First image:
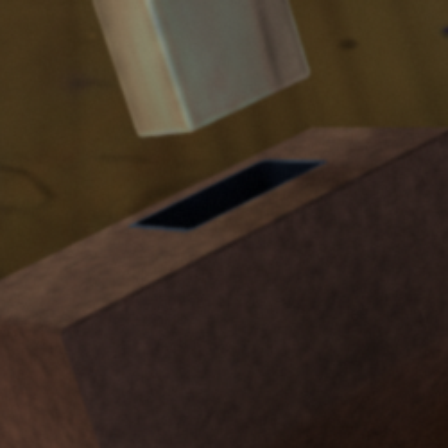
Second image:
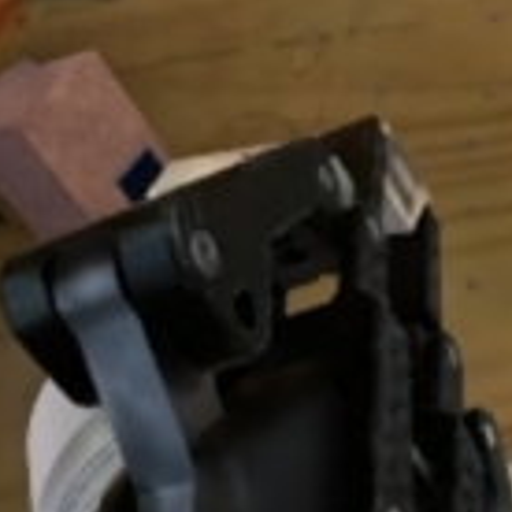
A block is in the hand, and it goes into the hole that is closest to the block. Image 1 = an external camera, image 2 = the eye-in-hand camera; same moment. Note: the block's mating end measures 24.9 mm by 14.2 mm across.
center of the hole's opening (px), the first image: [227, 193]
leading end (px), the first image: [225, 107]
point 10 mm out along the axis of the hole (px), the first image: [209, 133]
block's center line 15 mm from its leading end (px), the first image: [194, 12]
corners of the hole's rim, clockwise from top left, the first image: [133, 224], [261, 161], [322, 163], [191, 229]
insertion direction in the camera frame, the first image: [0.30, 0.90, 0.31]
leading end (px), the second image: [181, 208]
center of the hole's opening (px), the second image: [157, 198]
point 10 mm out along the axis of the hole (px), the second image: [179, 195]
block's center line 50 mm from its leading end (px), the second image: [319, 190]
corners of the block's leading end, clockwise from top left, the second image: [169, 160], [215, 220], [193, 256], [144, 195]
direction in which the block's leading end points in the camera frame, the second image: [-0.82, 0.18, 0.55]
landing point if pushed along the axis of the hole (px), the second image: [150, 211]
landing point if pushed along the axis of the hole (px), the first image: [250, 192]
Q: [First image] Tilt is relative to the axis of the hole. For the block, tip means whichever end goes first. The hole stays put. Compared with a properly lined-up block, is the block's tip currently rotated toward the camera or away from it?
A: The tip is rotated 2° toward the camera.
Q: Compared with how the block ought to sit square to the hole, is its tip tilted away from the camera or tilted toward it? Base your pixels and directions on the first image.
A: Toward it
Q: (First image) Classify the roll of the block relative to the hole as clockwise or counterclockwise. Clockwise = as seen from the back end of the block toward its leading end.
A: counterclockwise
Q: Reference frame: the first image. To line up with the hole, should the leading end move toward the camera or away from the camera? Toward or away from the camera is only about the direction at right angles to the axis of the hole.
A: away
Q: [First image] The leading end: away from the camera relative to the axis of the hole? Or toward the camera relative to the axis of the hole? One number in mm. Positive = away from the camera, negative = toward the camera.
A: -3.6
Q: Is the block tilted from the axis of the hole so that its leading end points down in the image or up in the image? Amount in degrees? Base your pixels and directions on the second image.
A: down, 1 degree
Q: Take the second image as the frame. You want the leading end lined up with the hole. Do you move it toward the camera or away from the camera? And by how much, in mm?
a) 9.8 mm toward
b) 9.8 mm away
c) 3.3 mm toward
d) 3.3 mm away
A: d
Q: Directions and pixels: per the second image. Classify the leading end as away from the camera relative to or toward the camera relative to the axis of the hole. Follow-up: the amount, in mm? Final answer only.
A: toward, 3.3 mm
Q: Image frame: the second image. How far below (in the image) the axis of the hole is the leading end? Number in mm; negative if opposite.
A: 3.8
